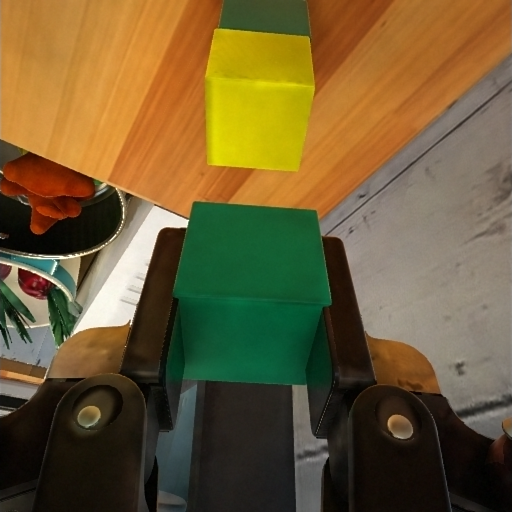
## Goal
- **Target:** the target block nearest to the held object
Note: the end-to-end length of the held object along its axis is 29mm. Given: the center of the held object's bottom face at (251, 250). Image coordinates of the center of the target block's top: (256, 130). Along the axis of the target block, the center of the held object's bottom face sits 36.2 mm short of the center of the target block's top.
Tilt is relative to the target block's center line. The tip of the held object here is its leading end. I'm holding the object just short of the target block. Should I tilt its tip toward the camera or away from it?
Toward the camera.

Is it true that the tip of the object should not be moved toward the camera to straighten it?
No

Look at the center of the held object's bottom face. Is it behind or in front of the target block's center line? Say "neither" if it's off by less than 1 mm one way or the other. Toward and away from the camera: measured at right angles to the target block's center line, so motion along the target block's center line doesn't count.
behind

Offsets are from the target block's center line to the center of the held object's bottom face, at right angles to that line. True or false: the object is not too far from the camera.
False

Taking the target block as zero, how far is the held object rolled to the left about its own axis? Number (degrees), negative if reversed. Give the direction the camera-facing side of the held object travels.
0

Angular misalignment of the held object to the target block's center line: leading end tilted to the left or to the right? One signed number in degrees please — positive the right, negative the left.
0
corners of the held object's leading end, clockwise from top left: (192, 199), (317, 208), (299, 292), (195, 285)
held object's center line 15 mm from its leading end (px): (249, 294)
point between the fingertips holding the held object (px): (251, 256)
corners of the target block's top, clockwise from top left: (204, 77), (316, 86), (298, 172), (206, 165)
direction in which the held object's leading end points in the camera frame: [0.02, -0.68, 0.73]
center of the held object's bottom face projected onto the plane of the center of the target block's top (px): (255, 159)
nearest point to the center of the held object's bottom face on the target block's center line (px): (251, 222)
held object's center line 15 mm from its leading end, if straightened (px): (248, 300)
